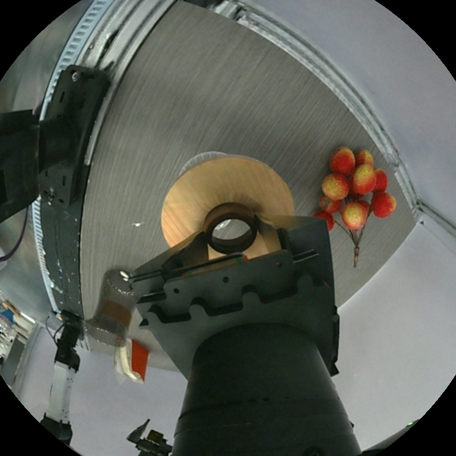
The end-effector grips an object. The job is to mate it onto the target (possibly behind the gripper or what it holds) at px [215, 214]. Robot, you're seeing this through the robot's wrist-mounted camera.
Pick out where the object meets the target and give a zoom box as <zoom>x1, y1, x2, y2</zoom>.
<zoom>130, 100, 340, 310</zoom>
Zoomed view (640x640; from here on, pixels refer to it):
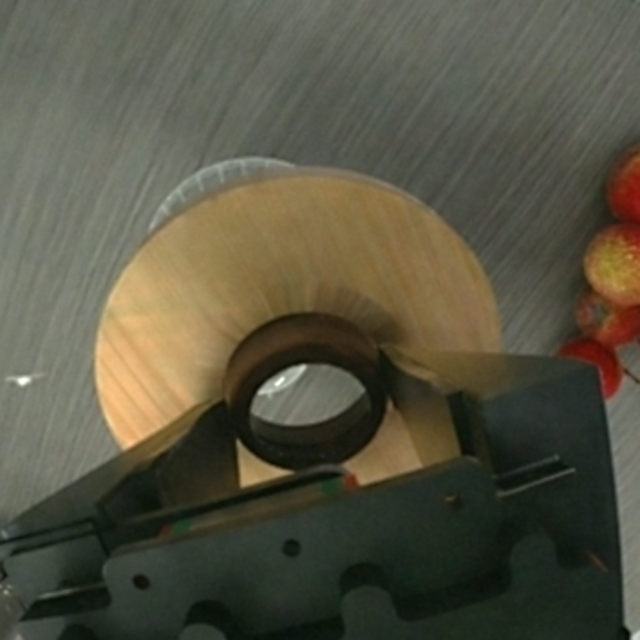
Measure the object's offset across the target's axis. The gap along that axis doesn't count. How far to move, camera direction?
1.6 mm toward the camera.
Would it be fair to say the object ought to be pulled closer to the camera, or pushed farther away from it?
pulled
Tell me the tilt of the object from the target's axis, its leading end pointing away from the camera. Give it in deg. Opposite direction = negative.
-2
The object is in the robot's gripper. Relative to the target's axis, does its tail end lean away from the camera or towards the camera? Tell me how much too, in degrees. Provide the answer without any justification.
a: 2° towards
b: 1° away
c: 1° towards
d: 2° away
d
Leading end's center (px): (300, 363)
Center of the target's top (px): (258, 350)
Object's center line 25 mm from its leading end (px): (309, 411)
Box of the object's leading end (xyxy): [102, 167, 486, 503]
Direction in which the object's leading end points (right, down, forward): [-0.10, -0.56, 0.82]
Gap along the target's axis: 8.7 mm
